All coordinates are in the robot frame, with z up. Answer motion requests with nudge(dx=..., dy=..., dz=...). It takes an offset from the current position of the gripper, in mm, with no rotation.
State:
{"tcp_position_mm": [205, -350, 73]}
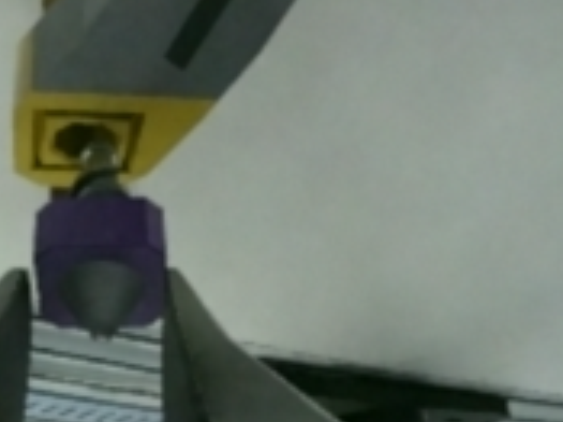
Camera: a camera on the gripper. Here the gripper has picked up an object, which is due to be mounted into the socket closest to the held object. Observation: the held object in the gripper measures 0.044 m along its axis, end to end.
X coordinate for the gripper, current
205

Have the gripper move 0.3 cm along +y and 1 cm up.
nudge(dx=0, dy=3, dz=10)
